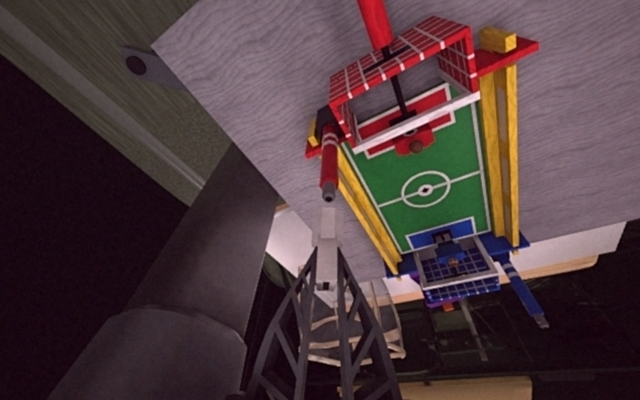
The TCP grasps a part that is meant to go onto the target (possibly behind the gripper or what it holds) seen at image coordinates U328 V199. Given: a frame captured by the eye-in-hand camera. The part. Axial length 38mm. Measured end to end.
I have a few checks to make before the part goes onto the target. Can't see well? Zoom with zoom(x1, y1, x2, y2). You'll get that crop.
zoom(300, 160, 410, 270)
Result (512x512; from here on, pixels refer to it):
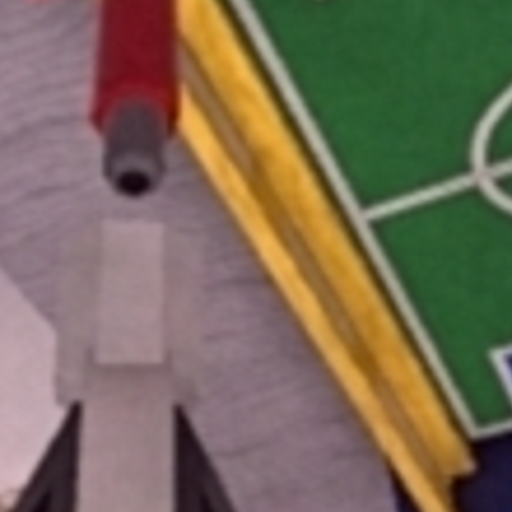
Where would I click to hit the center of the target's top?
(134, 182)
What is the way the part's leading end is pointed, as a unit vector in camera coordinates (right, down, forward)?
[0.05, -0.83, 0.56]
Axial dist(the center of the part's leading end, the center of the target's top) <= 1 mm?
no
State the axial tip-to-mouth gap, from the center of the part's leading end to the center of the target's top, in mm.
16.7
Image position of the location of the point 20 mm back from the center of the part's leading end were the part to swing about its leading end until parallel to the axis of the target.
(128, 391)
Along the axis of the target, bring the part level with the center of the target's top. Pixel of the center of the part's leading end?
(133, 161)
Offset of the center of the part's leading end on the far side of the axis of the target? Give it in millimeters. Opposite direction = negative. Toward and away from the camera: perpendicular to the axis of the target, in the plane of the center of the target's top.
-3.5
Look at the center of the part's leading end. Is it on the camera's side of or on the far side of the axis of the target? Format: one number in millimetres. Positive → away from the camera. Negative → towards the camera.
-3.5
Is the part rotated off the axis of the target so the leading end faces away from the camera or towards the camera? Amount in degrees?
13.8° towards
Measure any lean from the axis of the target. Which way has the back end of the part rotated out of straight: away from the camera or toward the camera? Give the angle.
Away from the camera, 13.8°
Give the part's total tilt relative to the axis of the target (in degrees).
13.8
